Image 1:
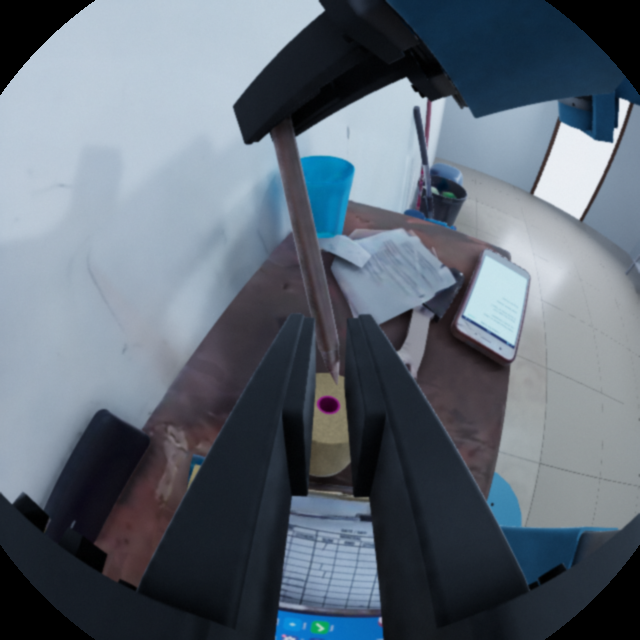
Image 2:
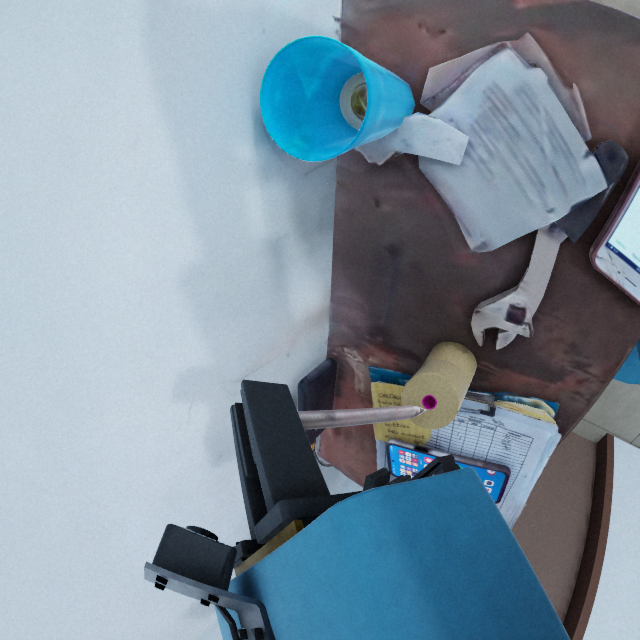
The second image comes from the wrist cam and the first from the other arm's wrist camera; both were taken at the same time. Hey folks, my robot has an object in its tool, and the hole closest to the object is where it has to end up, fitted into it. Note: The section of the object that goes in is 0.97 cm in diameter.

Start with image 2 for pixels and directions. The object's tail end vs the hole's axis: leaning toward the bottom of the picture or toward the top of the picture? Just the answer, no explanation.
Up
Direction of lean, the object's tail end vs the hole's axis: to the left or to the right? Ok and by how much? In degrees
20 deg left
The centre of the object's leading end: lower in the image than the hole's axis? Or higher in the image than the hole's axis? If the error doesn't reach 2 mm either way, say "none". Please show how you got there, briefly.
Leading end at (425, 410), hole at (429, 402)
Gap along the axis ≈ 16.7 mm
Pushed straight in, it lands at (431, 401)
Its miss has a component of 0.8 px toward the top of the picture
Scale that way ≈ 1.14 px/mm
Offset = 0.8 / 1.14 = 0.7 mm
=> none
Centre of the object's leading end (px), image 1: (336, 384)
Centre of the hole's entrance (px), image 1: (328, 404)
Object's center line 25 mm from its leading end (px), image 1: (327, 338)
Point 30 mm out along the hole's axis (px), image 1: (338, 365)
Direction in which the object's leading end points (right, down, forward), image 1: [0.20, 0.93, 0.29]
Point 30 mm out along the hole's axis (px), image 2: (418, 417)
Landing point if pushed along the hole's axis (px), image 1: (331, 404)
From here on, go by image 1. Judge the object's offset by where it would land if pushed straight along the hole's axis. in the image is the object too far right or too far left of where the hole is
too far right
